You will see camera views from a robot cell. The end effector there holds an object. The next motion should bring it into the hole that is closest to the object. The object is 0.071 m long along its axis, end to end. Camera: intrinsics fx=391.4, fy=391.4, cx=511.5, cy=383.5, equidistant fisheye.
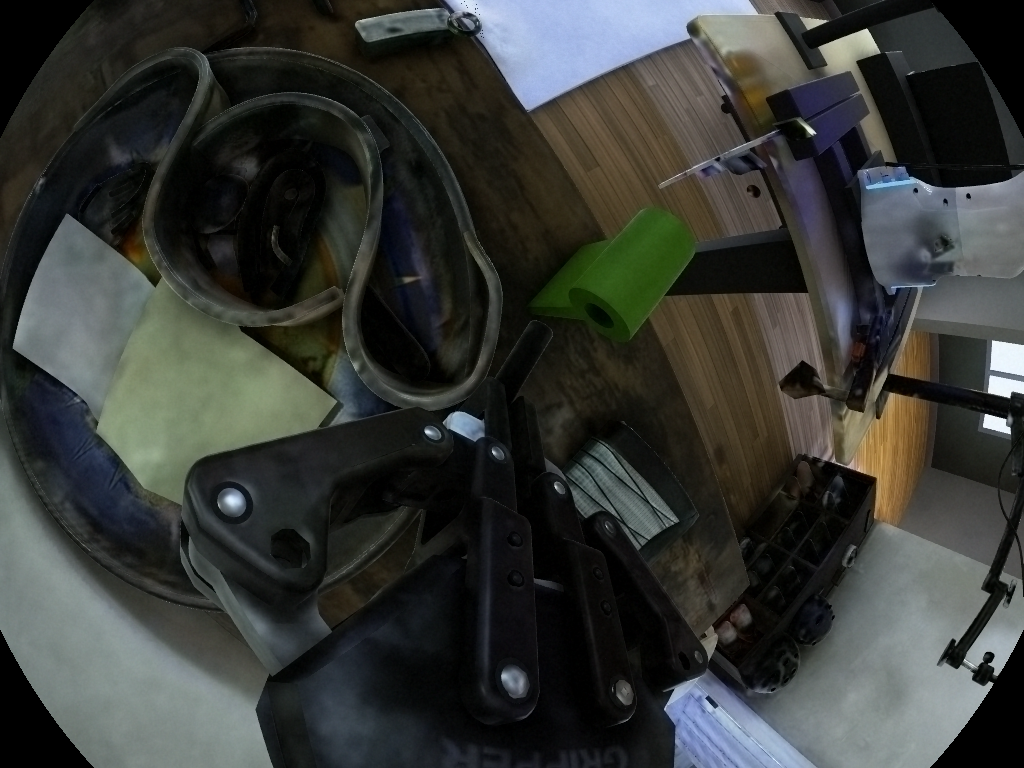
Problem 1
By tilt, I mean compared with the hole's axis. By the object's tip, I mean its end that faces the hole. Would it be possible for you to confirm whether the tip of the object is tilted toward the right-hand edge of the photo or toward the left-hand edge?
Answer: It is tilted toward the left-hand edge.

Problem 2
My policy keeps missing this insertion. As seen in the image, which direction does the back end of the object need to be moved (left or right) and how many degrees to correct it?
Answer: Left, 9 degrees

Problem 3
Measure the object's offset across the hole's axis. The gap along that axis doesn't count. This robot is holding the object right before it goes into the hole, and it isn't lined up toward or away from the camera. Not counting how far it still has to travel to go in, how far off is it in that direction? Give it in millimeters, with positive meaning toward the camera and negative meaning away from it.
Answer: +4.5 mm

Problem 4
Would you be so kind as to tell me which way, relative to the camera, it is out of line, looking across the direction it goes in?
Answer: Toward the camera

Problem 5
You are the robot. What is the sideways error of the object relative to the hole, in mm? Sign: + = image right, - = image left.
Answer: -13.7 mm

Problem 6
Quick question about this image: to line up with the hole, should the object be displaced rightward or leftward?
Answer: It should be displaced rightward.
